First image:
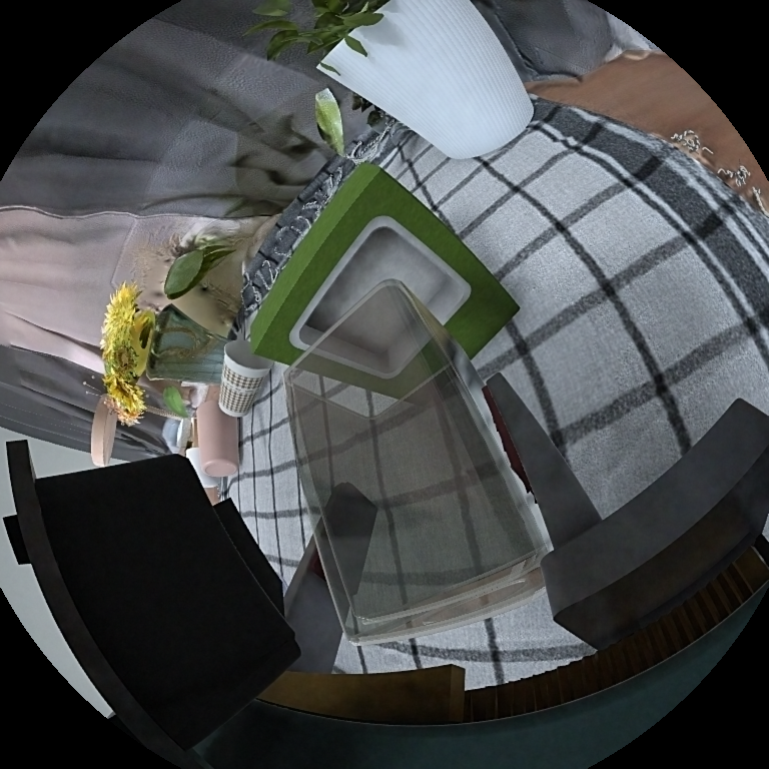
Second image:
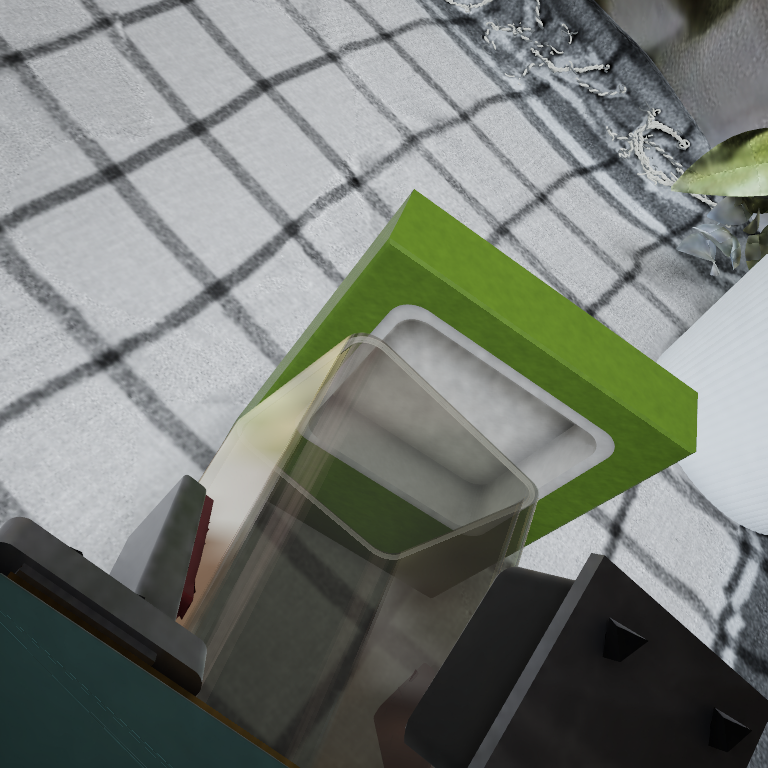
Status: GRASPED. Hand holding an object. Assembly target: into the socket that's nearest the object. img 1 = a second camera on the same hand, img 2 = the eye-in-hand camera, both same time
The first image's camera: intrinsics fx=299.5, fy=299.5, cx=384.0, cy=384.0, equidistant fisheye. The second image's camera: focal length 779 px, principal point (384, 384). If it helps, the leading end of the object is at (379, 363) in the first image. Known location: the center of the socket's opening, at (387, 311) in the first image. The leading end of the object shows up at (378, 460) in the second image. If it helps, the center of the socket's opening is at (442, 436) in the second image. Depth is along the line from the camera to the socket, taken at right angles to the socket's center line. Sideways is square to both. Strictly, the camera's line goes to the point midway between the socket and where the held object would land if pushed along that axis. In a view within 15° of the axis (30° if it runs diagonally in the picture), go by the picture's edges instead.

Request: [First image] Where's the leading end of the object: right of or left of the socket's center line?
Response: left
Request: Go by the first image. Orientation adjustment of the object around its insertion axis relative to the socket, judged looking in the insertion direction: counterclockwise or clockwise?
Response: counterclockwise
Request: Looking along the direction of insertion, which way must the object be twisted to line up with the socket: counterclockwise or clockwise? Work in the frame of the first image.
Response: counterclockwise
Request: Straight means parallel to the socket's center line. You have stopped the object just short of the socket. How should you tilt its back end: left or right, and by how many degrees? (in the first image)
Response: Right, 4.0°
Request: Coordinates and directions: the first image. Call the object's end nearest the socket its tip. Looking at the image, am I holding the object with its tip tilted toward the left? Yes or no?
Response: No
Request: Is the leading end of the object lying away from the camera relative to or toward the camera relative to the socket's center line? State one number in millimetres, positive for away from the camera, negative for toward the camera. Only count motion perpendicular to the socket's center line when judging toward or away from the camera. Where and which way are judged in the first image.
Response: 4.5
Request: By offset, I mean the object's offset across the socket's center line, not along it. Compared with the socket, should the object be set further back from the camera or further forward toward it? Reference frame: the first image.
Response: Further forward
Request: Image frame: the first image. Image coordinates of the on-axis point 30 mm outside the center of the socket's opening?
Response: (416, 355)
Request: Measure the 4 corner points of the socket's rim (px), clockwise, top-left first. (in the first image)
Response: (380, 220), (468, 292), (391, 376), (293, 339)
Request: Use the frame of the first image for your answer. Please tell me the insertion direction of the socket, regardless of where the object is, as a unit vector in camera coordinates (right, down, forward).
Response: [-0.36, -0.70, 0.62]
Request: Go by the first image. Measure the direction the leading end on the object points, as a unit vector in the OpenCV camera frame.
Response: [-0.30, -0.73, 0.61]
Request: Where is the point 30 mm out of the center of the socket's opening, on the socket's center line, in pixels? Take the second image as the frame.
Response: (412, 528)
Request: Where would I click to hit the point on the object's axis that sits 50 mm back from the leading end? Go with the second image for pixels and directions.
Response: (294, 639)
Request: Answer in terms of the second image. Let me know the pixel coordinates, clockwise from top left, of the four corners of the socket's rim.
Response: (409, 310), (607, 445), (468, 532), (301, 428)
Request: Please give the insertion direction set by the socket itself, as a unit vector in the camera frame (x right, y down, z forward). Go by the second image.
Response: [0.29, -0.68, 0.67]
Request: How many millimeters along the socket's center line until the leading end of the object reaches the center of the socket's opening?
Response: 19.7 mm
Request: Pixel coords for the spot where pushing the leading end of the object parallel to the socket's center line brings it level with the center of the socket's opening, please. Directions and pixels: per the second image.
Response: (401, 402)
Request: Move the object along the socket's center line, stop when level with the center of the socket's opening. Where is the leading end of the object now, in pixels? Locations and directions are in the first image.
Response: (363, 334)
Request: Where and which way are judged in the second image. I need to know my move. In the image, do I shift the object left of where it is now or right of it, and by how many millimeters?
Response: Right of it, 13.1 mm
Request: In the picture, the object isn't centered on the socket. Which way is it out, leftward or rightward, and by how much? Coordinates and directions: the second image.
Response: Leftward, 13.1 mm
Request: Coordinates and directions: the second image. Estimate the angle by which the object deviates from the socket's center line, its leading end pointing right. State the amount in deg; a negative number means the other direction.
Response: 2.8
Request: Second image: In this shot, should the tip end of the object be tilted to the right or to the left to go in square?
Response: It should be tilted to the left.
